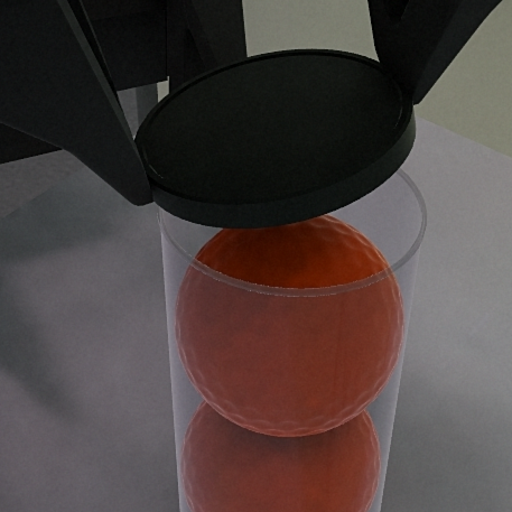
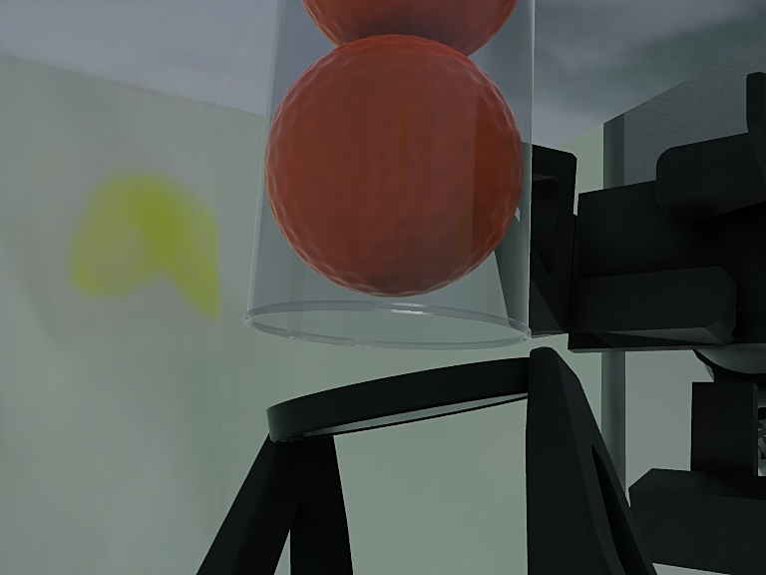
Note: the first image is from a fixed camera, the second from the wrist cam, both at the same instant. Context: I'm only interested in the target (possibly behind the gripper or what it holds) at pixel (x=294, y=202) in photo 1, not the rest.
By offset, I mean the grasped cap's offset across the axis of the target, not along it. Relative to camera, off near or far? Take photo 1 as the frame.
Far
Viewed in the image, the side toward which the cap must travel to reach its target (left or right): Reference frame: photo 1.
Right
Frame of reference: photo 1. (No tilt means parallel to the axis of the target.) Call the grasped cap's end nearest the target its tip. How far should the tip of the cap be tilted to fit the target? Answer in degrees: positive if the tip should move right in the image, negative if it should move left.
-13°
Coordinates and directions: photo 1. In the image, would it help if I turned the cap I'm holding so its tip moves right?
No
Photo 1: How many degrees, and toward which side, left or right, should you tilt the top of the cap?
13 degrees, right
